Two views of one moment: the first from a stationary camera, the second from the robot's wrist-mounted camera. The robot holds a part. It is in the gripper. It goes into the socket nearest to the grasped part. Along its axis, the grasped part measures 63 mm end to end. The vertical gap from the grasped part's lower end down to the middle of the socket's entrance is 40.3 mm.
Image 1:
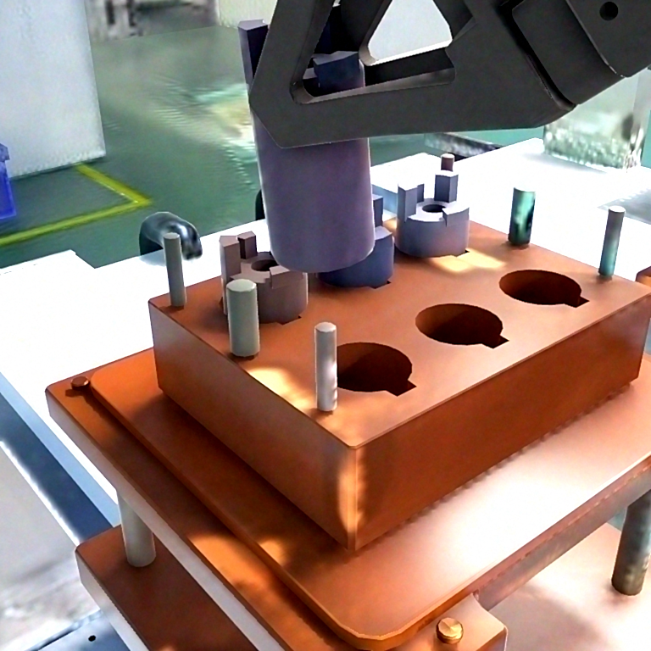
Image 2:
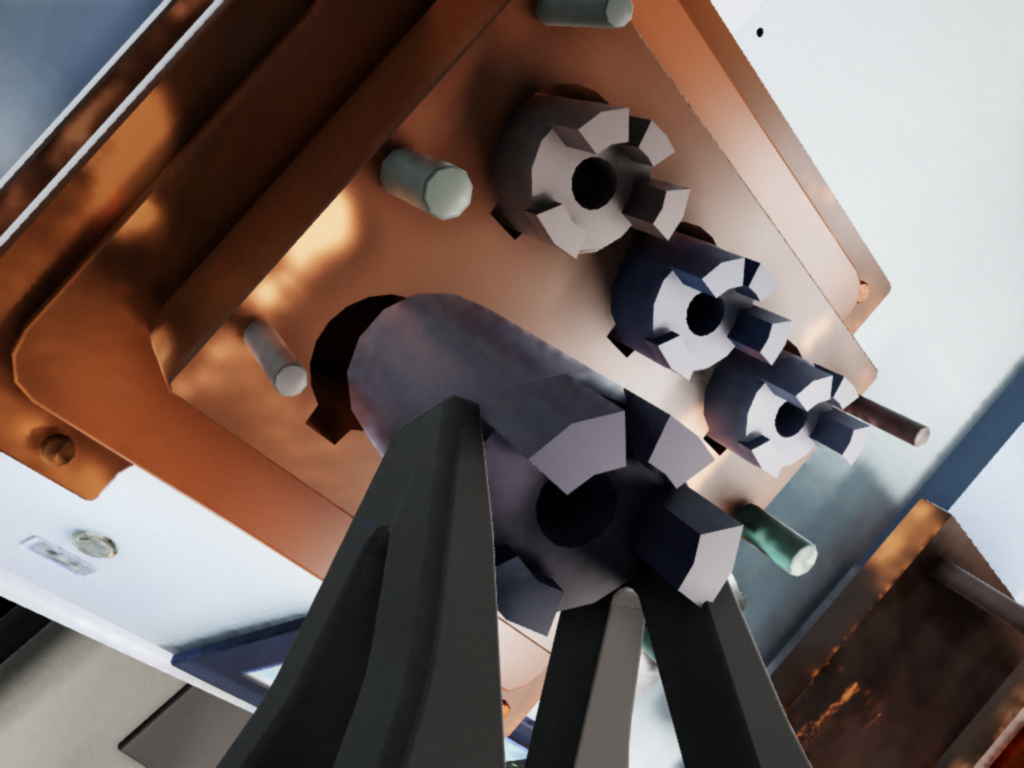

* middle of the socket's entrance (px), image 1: [369, 368]
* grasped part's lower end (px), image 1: [323, 249]
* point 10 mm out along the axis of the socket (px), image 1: [370, 340]
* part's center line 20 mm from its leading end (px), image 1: [316, 182]
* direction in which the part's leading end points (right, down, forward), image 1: [0.09, 0.84, 0.54]
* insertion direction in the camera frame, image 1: [0.01, 0.87, 0.49]
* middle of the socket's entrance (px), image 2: [374, 372]
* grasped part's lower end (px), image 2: [434, 378]
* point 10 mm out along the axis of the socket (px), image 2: [390, 389]
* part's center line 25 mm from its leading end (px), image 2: [489, 427]
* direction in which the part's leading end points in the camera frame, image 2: [-0.37, -0.28, 0.89]
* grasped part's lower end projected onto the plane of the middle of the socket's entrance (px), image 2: [359, 309]
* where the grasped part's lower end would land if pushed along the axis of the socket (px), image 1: [324, 371]

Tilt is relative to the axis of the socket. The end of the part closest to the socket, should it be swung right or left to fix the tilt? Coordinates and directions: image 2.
It should be swung left.

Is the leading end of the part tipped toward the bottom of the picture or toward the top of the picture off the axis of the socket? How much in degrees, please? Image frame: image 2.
4 deg down

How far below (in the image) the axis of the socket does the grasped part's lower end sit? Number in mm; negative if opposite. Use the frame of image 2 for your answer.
-14

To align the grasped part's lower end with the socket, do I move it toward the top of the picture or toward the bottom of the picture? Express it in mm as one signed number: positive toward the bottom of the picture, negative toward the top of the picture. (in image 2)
14

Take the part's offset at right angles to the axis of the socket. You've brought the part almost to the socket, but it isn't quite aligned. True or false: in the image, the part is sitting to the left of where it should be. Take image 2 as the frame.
True

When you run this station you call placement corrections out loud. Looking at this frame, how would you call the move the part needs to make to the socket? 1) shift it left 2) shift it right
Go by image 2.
2

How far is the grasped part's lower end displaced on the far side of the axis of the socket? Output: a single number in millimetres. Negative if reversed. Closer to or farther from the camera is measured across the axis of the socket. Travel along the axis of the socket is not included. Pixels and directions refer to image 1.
-2
